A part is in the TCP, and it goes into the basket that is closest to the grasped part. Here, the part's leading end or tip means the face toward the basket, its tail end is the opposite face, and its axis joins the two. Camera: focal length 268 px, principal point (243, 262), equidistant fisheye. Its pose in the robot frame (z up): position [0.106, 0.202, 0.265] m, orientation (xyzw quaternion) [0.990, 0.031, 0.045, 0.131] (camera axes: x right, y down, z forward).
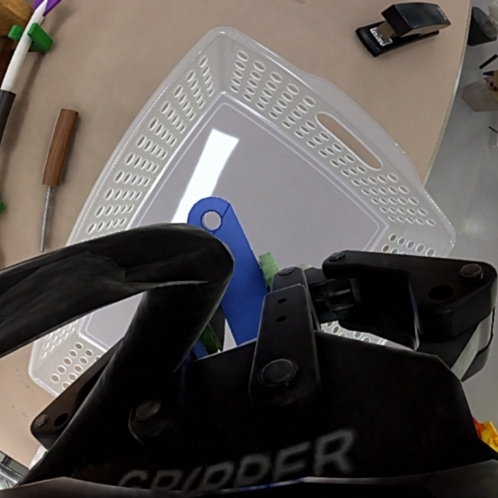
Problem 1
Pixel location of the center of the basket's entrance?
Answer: (226, 326)

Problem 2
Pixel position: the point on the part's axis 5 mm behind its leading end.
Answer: (242, 300)

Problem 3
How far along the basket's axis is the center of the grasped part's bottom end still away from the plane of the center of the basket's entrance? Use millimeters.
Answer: 3.6 mm

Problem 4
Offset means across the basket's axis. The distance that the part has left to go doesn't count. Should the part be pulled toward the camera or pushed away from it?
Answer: pushed

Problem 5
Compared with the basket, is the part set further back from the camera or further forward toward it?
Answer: Further forward

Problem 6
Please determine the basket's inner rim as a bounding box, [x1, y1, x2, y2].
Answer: [32, 32, 452, 474]

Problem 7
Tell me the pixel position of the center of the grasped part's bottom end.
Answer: (242, 296)

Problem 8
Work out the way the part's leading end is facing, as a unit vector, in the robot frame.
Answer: [0.08, -0.01, -1.00]

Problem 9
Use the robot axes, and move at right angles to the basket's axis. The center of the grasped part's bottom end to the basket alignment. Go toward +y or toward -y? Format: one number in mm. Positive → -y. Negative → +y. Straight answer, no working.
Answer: +20.6

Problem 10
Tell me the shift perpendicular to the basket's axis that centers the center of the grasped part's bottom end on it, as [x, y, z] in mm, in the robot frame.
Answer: [-7.5, -20.6, 0.0]

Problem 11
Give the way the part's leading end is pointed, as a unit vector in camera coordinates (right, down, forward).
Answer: [0.00, -0.24, 0.97]

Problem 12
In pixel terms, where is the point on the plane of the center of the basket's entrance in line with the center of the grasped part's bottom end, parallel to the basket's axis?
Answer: (241, 294)

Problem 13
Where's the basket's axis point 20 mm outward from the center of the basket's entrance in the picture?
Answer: (227, 344)

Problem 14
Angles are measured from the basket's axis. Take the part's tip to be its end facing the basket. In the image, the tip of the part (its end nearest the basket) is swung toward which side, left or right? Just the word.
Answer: right

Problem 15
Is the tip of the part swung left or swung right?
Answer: It's swung right.

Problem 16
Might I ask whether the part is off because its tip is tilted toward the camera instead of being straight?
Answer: No
